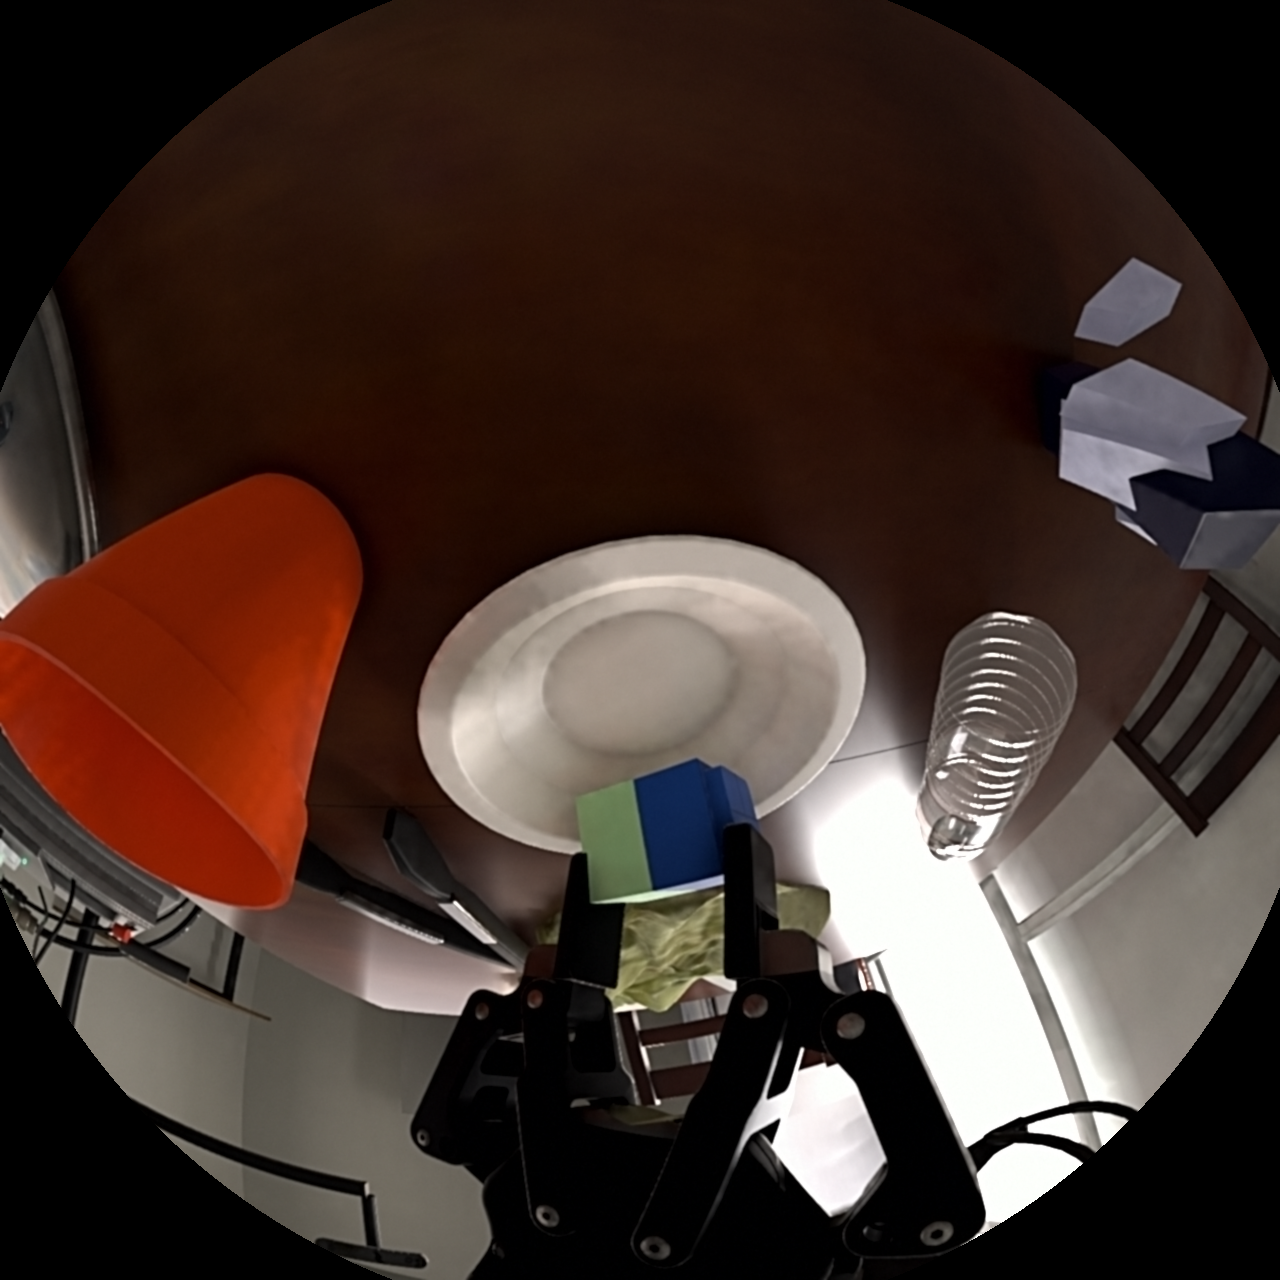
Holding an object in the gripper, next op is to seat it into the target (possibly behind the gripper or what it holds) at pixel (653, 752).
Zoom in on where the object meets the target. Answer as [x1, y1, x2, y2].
[290, 380, 960, 1050]
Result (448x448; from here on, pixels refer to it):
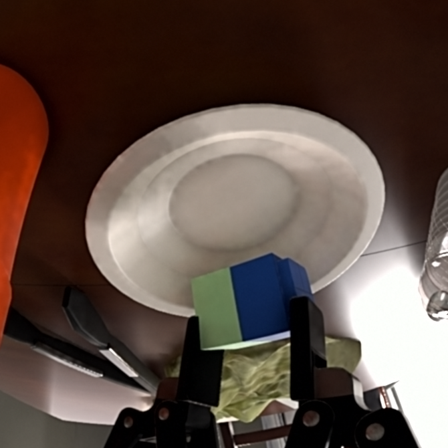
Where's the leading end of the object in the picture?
[246, 273]
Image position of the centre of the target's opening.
[243, 248]
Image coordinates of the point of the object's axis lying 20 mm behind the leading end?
[254, 316]
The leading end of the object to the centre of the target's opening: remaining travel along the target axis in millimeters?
9 mm
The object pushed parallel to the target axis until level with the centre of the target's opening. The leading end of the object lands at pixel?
[242, 258]
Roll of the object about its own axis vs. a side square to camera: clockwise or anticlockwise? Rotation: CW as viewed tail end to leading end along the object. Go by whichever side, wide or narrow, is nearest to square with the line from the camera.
anticlockwise
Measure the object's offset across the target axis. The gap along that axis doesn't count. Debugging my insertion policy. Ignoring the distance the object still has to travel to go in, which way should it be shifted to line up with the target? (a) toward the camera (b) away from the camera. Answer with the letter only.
a
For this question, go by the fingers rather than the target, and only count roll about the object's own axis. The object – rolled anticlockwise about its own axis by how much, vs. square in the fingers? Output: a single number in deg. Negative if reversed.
-2.1
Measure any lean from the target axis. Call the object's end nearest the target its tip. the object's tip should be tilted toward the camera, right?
no
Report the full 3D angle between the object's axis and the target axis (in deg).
16.9°
